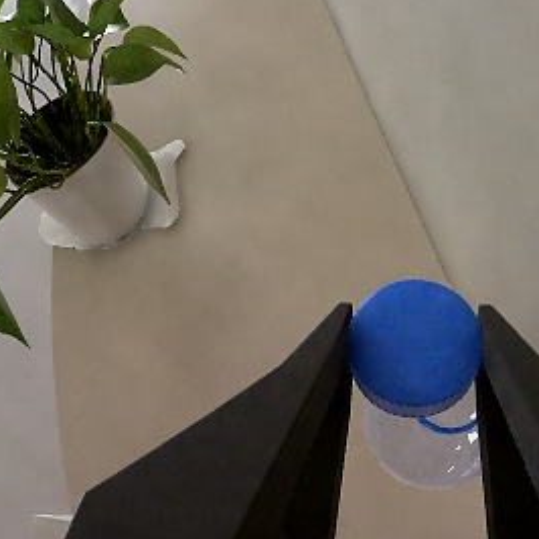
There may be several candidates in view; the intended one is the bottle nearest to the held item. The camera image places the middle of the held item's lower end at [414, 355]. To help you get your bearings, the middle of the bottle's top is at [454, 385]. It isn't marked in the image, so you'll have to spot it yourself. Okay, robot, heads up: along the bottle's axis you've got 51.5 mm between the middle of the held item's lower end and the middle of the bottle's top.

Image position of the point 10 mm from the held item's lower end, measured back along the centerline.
[415, 343]
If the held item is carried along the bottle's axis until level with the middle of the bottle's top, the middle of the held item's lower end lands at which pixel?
[408, 397]
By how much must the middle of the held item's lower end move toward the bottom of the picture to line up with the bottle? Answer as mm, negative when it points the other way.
-4
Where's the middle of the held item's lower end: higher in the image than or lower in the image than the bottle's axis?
lower
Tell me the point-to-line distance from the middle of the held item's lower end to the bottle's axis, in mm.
15
